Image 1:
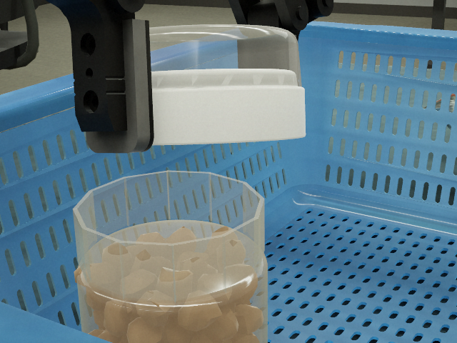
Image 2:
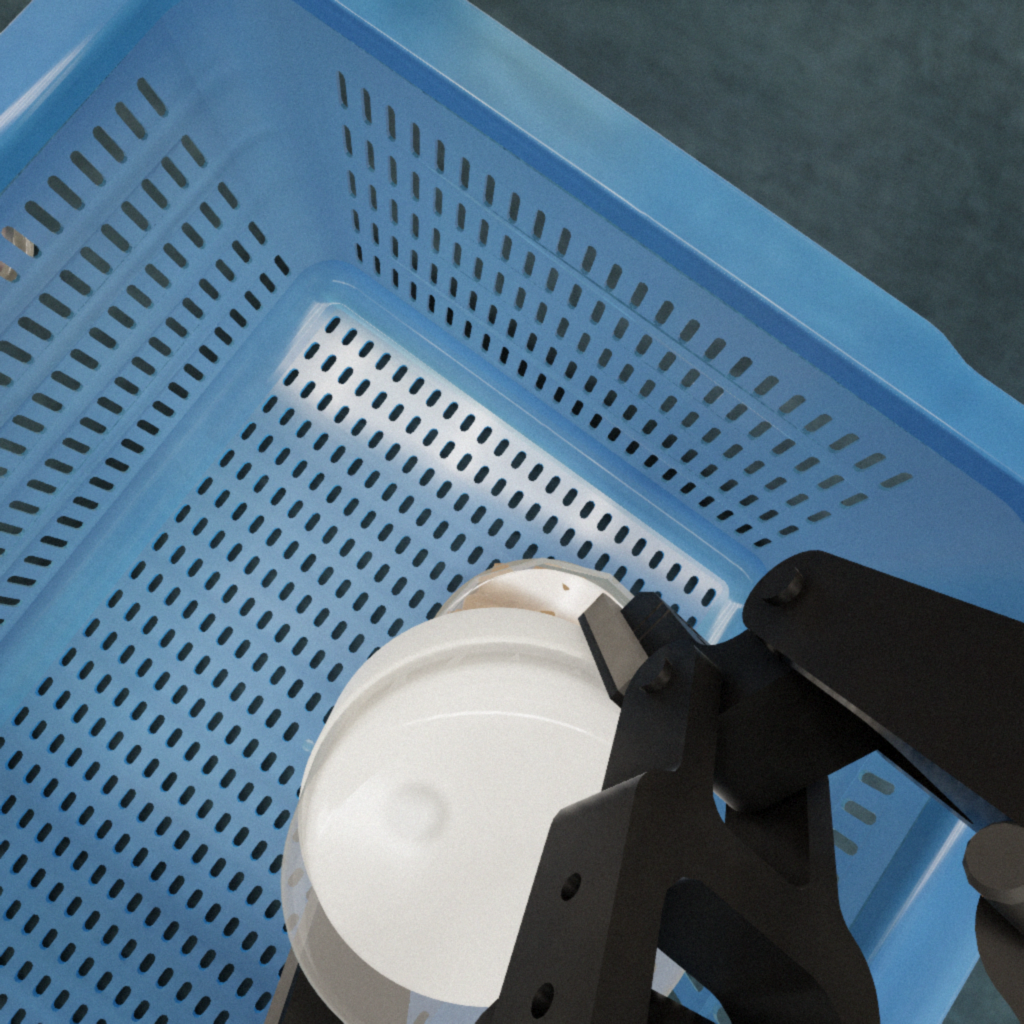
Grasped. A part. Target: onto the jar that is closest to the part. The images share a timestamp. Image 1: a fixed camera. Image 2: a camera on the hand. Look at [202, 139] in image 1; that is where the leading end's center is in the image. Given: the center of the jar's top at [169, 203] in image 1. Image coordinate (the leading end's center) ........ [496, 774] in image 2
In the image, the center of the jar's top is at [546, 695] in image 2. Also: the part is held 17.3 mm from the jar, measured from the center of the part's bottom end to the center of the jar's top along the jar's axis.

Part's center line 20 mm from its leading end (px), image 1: [200, 79]
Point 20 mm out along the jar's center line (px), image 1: [166, 145]
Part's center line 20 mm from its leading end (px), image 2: [497, 841]
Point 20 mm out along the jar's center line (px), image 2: [555, 712]
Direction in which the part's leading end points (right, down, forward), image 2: [-0.03, -0.17, 0.99]
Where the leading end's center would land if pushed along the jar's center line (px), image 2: [495, 752]
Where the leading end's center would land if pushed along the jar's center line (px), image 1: [203, 188]
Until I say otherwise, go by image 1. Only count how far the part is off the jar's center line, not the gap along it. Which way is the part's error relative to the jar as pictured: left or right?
Right
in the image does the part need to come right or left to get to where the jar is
left
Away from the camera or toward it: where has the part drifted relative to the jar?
Away from it
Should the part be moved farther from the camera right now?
No
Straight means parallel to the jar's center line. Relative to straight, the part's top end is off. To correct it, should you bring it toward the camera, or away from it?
toward
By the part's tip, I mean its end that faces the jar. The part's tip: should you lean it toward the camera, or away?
away
